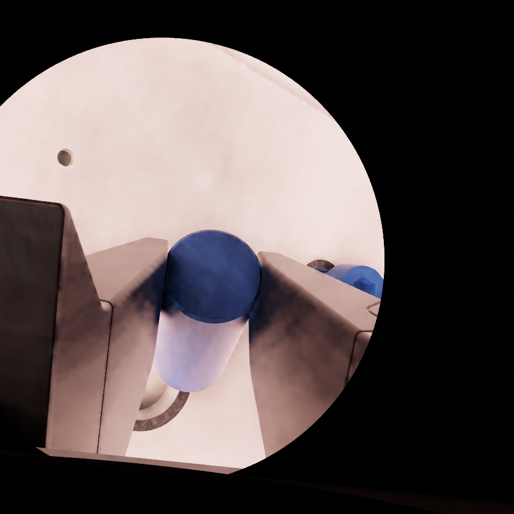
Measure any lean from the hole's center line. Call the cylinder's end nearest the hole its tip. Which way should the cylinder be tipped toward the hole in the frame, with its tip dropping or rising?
rising

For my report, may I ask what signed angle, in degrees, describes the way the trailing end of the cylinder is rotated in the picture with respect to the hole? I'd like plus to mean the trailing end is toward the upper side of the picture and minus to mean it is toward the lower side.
+26°

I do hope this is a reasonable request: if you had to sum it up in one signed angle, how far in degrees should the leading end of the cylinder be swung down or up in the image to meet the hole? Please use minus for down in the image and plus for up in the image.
+26°

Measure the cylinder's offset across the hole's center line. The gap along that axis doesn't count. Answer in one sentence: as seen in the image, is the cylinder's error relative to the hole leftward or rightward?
Its error is rightward.

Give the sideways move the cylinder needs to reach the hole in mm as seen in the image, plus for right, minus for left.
-8 mm

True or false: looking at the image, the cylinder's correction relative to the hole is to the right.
False

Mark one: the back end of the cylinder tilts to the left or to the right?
left

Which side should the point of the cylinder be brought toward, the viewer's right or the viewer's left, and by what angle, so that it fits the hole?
The viewer's left, 14°

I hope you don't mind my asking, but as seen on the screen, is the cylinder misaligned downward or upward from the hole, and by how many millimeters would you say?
Upward, 6 mm
